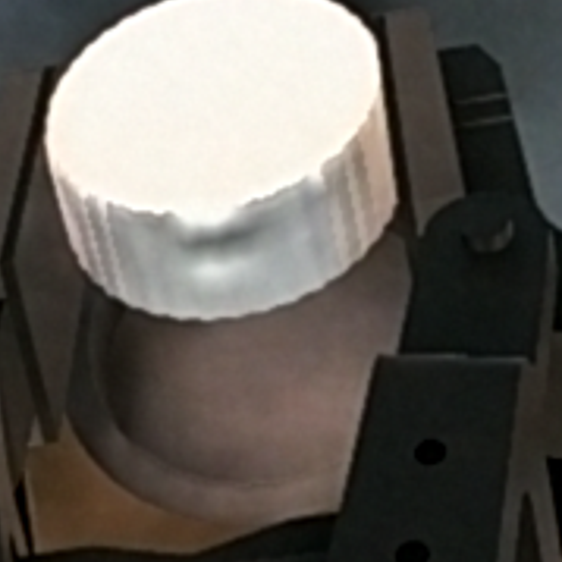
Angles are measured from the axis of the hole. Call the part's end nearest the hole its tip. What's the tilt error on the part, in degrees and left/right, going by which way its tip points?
2° left
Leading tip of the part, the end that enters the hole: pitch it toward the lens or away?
Away
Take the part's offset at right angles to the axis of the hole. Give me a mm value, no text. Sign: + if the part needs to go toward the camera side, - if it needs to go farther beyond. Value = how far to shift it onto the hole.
3
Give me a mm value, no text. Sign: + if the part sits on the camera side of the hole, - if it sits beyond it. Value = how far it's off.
-3
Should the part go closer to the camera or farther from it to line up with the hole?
Closer
